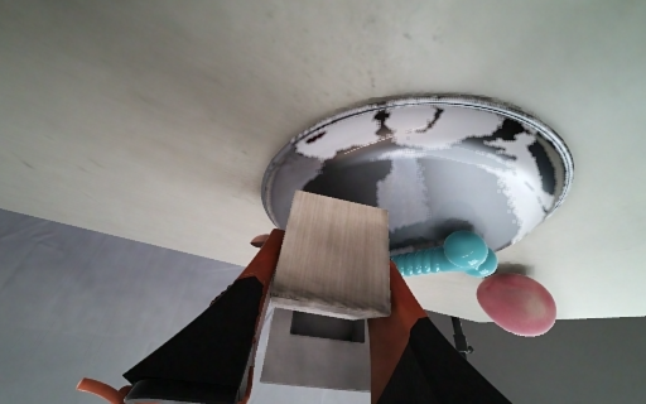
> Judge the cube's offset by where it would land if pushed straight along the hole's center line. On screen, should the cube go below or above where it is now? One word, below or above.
below
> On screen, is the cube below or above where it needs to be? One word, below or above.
above
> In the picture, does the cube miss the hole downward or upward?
It misses upward in the picture.
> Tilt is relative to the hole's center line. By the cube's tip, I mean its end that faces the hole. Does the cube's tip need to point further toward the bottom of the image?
Yes
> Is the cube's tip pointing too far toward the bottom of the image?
No
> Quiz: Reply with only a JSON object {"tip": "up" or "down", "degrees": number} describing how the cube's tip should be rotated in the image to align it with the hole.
{"tip": "down", "degrees": 2}
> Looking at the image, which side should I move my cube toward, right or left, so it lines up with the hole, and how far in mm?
Right, 15.7 mm
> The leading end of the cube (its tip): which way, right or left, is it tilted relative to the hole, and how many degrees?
Right, 3°
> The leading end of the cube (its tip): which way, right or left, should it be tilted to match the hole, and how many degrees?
Left, 3°
